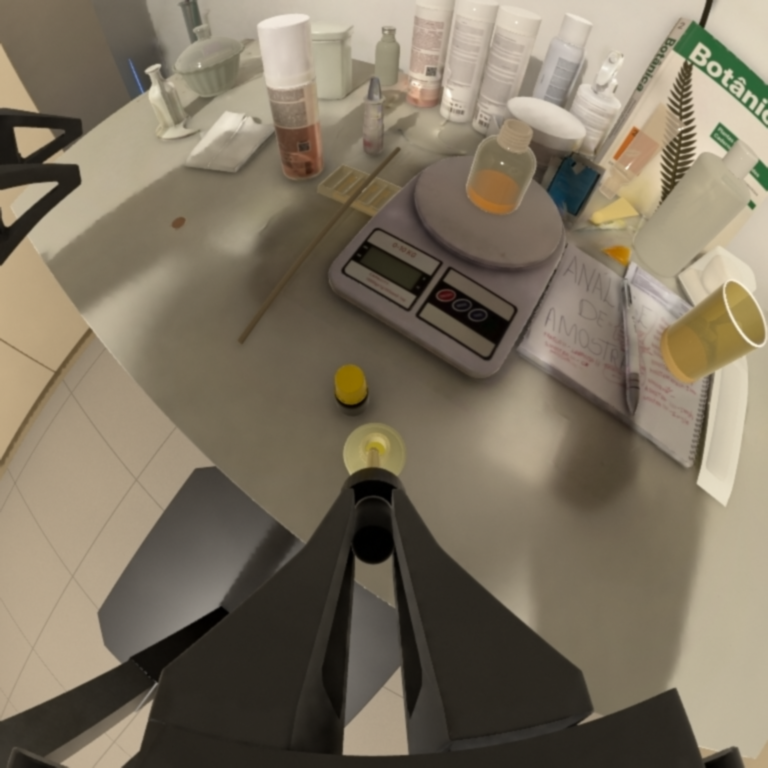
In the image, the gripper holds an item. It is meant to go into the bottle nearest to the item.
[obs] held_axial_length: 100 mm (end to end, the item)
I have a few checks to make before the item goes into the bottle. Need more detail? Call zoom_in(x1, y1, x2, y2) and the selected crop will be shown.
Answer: zoom_in(330, 410, 430, 510)
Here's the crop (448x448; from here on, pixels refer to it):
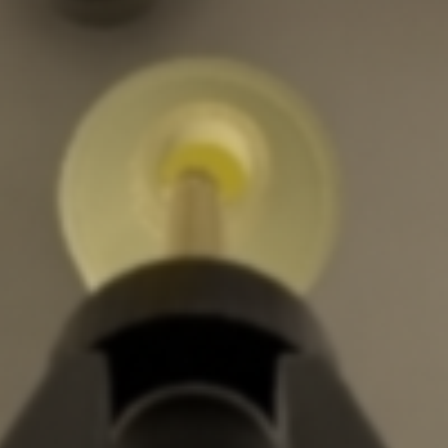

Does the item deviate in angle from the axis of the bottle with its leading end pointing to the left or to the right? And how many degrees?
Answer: 1 degree right

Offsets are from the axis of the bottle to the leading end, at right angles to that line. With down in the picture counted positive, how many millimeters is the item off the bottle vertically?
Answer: 6 mm

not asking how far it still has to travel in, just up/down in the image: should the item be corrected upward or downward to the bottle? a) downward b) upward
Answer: b

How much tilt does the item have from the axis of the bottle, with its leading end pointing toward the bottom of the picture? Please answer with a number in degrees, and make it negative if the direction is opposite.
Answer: -24

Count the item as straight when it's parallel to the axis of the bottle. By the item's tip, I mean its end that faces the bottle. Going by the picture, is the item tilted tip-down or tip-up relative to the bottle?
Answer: tip-up
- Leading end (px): (194, 184)
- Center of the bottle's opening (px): (205, 163)
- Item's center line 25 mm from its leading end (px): (194, 252)
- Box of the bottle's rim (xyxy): [161, 119, 250, 207]
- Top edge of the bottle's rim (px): (206, 119)
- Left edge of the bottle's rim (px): (160, 162)
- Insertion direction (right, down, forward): [-0.04, 0.32, 0.95]
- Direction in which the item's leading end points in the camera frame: [-0.03, -0.10, 1.00]

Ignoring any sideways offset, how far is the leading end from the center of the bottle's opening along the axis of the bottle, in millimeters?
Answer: Hard to tell from nearly end-on: roughly 14 to 36 mm. A look from the side would help.
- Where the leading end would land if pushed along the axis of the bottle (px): (192, 208)
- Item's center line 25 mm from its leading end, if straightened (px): (197, 146)
